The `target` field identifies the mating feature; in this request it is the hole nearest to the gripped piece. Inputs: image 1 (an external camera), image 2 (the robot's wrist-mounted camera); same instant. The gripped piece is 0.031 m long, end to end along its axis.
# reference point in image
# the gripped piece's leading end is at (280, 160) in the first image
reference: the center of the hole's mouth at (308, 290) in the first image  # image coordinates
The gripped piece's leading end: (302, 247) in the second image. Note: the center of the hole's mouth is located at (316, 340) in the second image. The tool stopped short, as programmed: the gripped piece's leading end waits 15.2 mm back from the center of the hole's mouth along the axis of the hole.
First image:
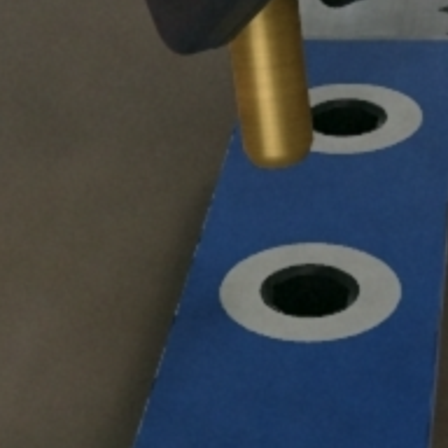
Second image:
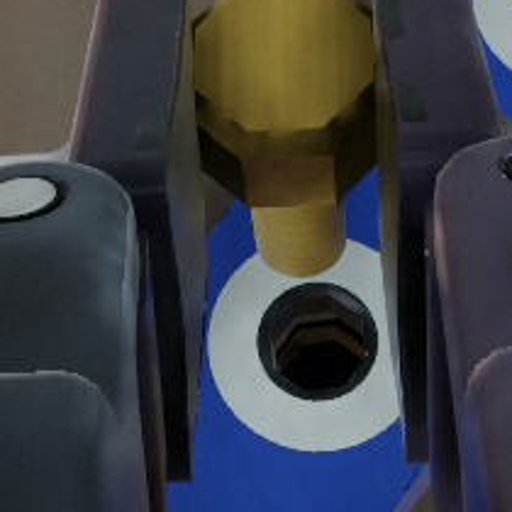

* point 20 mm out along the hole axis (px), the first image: (309, 138)
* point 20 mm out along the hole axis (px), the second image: (308, 290)
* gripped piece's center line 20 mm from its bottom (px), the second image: (290, 130)
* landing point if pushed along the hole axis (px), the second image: (309, 288)
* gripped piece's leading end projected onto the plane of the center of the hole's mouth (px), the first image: (281, 272)

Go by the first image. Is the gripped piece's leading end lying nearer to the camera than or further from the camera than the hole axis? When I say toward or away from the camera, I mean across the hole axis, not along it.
further

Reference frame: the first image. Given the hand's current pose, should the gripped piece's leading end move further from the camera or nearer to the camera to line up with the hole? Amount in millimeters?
4.1 mm nearer

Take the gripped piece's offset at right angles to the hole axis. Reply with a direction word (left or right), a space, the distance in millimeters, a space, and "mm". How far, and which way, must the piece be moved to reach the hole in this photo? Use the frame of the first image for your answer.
right 3.2 mm

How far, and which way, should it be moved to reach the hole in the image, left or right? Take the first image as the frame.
3.2 mm right

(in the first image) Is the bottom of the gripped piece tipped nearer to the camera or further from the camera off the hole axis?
nearer

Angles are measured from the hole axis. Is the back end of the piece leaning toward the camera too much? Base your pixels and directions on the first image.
No
